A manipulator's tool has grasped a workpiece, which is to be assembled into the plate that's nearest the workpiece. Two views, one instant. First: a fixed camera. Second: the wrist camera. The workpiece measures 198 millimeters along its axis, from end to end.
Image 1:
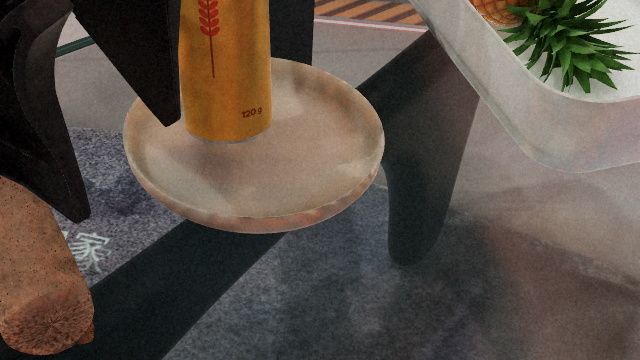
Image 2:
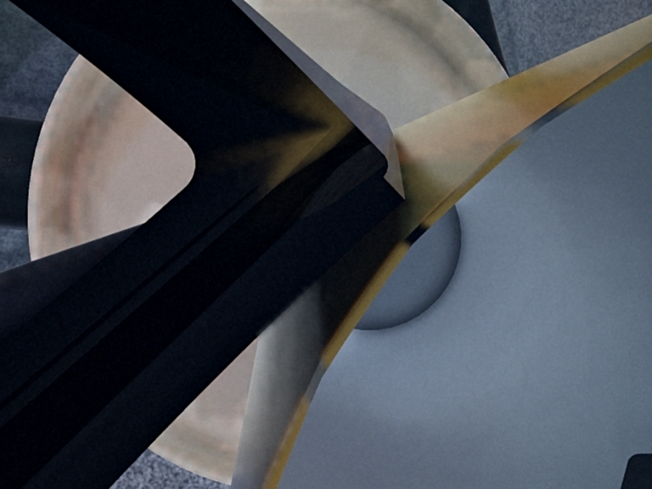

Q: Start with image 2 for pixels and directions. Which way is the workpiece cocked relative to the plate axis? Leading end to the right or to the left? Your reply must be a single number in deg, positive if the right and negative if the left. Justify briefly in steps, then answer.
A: Leading end at (371, 241)
50 mm back along its center line: (399, 263)
If it were straight, that would be at (420, 239)
The difference has a component of 20.2 px to the left
At about 3.59 px/mm, that's 20.2 / 3.59 = 5.6 mm
Its back end leans asin(5.6 / 50) = 6° that way, so its leading end points to the right
=> 6
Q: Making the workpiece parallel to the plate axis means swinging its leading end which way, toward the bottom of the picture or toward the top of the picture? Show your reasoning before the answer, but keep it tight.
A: Leading end at (371, 241)
50 mm back along its center line: (399, 263)
If it were straight, that would be at (420, 239)
The difference has a component of 23.7 px toward the bottom of the picture
At about 3.75 px/mm, that's 23.7 / 3.75 = 6.3 mm
Its back end leans asin(6.3 / 50) = 7° that way, so its leading end points toward the top of the picture
=> down
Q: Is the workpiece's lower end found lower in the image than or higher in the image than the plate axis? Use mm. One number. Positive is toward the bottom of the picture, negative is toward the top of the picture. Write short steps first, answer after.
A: Leading end at (371, 241), plate at (309, 218)
Gap along the axis ≈ 14.2 mm
Pushed straight in, it lands at (361, 241)
Its miss has a component of 22.9 px toward the bottom of the picture
Scale that way ≈ 2.65 px/mm
Offset = 22.9 / 2.65 = 8.6 mm
=> 8.6
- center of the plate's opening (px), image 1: (254, 127)
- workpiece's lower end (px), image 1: (229, 122)
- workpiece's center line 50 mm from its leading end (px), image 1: (224, 60)
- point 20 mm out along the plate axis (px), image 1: (254, 107)
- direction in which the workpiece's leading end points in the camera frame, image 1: [0.00, 0.83, 0.55]
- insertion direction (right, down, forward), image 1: [-0.05, 0.73, 0.68]
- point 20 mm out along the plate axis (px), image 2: (318, 215)
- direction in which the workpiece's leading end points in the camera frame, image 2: [-0.06, -0.12, 0.99]
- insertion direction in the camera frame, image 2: [-0.18, 0.00, 0.98]
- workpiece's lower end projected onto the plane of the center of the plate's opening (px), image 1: (229, 136)
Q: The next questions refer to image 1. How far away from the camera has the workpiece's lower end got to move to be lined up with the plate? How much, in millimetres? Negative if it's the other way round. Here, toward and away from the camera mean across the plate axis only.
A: 10.2
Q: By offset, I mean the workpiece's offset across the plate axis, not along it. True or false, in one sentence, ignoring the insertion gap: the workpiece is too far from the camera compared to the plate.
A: False, it is not too far from the camera.
